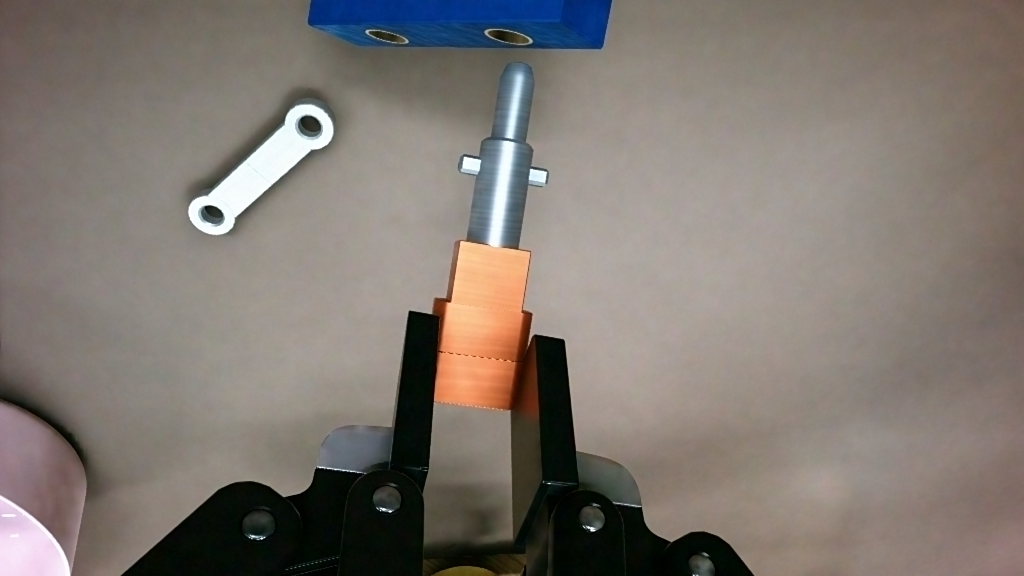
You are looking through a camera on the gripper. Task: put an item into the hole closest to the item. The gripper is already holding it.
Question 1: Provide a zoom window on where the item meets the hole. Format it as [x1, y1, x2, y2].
[410, 0, 640, 230]
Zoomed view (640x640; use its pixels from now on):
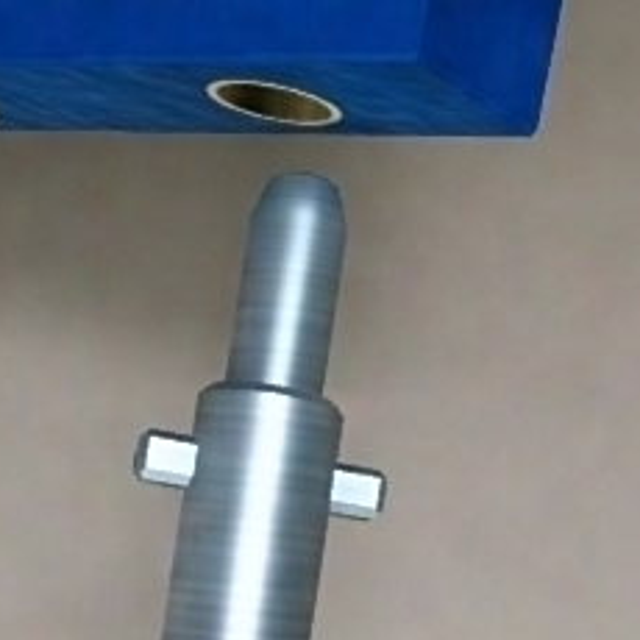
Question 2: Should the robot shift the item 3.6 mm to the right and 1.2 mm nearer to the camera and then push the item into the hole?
Not yet. That move goes the wrong way. Tilt the item's tail end 4° further from the camera, pivoting on its leading end. Move the item 3.6 mm to the left and 1.2 mm nearer to the camera. Then slide it straight in.
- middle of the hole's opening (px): [274, 103]
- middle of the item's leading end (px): [305, 181]
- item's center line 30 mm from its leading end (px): [249, 550]
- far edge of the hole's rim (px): [272, 117]
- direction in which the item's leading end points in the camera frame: [0.15, -0.99, -0.02]
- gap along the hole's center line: 5.3 mm
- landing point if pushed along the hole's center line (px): [317, 115]
